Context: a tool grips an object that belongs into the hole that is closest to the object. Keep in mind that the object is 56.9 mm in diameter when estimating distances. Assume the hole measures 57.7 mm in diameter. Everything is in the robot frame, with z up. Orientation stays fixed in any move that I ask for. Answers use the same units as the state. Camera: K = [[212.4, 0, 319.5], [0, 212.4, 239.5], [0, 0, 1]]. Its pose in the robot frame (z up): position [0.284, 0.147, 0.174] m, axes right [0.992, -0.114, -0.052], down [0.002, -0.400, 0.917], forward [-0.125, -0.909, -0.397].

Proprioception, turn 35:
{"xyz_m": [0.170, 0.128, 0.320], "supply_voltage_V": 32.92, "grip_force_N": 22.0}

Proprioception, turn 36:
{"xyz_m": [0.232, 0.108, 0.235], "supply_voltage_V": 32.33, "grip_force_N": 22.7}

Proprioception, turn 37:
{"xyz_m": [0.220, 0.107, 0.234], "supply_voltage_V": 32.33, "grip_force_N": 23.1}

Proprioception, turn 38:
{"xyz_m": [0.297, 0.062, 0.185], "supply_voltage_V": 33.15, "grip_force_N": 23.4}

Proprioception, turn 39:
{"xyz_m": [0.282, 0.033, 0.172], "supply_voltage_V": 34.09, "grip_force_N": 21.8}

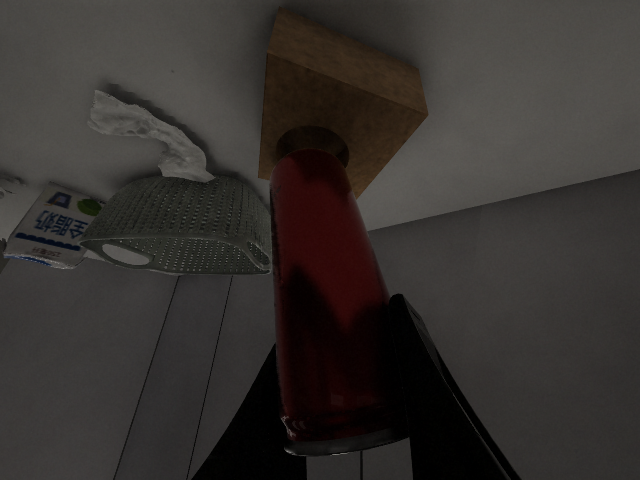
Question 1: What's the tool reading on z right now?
0.172 m
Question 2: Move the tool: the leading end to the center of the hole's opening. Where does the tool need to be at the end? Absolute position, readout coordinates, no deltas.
[0.285, 0.034, 0.154]
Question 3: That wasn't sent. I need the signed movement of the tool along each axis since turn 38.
[-0.015, -0.029, -0.013]
